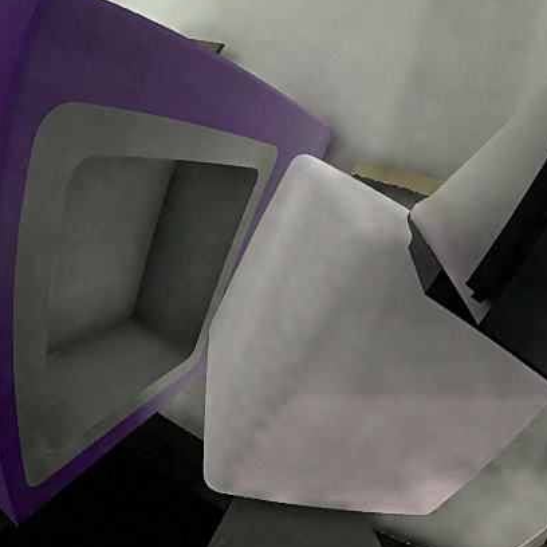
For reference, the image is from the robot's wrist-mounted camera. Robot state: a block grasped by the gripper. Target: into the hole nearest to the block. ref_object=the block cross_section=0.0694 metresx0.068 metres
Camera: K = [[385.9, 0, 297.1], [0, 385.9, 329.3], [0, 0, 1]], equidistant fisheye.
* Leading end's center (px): (249, 297)
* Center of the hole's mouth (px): (155, 297)
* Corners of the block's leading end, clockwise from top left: (294, 151), (361, 220), (199, 488), (207, 327)
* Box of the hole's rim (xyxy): [47, 154, 261, 459]
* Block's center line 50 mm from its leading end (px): (406, 355)
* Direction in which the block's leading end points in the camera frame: [-0.87, -0.31, -0.37]
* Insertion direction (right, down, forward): [-0.86, -0.49, 0.13]
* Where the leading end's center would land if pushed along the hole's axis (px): (181, 258)
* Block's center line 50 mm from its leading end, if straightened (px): (431, 400)
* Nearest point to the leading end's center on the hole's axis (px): (222, 339)

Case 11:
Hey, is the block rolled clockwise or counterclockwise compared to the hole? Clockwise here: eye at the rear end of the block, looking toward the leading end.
Counterclockwise

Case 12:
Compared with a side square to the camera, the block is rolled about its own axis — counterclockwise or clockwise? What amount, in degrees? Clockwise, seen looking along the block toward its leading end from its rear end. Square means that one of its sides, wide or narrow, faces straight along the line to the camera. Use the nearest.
Counterclockwise, 26.6°

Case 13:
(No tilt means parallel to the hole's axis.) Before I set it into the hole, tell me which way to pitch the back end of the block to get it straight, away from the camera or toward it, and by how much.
Toward the camera by 29.5°

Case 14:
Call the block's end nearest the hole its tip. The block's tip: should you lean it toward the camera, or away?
away

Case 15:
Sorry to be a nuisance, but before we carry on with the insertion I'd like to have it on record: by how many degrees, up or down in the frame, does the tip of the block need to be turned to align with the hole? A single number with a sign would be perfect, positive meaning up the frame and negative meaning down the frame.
+11.0°

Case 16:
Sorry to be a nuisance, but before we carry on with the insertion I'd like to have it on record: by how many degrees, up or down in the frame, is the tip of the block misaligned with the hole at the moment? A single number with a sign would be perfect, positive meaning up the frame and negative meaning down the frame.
-11.0°
